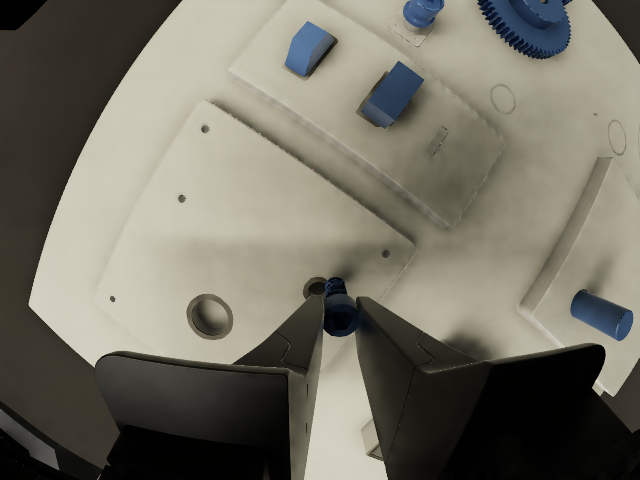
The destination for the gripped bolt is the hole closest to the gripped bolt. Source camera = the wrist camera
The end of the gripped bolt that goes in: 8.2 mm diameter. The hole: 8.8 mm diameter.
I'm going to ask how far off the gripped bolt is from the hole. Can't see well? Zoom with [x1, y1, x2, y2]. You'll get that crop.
[280, 240, 380, 340]
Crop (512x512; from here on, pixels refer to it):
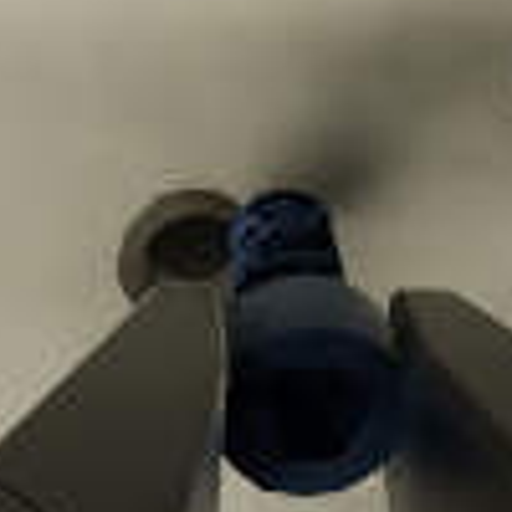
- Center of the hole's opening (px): (196, 266)
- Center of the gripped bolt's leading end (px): (280, 232)
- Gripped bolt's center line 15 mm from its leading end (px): (295, 320)
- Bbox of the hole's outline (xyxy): [142, 214, 250, 317]
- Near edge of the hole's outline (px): (186, 214)
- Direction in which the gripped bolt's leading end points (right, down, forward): [-0.03, -0.28, 0.96]
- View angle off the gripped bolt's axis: 25°
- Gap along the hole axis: 2.3 mm
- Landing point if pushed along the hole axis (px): (278, 224)

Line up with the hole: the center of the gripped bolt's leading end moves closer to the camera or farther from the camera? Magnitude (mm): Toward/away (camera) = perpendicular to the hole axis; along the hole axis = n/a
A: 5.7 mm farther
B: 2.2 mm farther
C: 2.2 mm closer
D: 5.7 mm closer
B

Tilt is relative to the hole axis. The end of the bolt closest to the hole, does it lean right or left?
It leans right.

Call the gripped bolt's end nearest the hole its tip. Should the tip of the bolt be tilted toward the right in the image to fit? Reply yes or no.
no

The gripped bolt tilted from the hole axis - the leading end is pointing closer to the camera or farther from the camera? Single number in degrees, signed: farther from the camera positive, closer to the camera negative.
-7

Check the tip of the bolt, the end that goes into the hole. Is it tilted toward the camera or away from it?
Toward the camera
